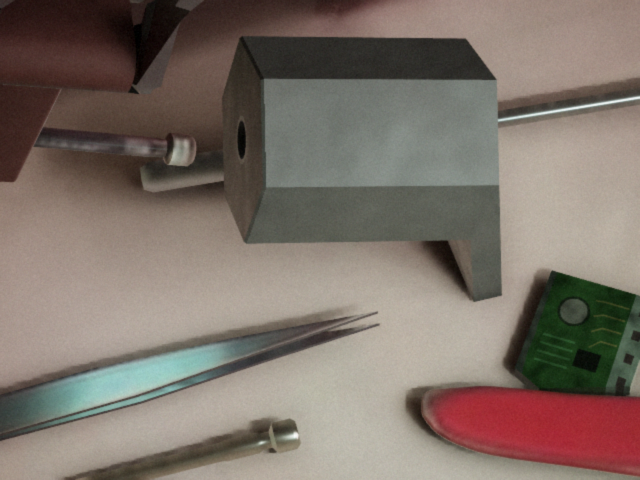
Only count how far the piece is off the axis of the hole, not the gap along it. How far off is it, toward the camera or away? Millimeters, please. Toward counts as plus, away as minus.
+1.5 mm

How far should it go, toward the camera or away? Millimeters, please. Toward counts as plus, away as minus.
-1.5 mm

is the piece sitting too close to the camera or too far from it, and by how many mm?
too close to the camera, 1.5 mm

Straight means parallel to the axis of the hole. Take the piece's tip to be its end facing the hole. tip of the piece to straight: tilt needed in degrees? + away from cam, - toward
-7.9°

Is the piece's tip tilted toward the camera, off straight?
No.

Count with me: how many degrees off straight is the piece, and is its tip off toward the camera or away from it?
7.9 degrees, away from the camera.

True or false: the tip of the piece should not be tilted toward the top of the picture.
False

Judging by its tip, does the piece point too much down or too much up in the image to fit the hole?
down

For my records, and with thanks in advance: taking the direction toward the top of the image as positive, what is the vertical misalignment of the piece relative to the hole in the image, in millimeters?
-2.1 mm

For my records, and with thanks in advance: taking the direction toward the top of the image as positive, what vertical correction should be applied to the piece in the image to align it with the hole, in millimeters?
+2.1 mm

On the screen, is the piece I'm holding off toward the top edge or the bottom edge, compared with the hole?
bottom
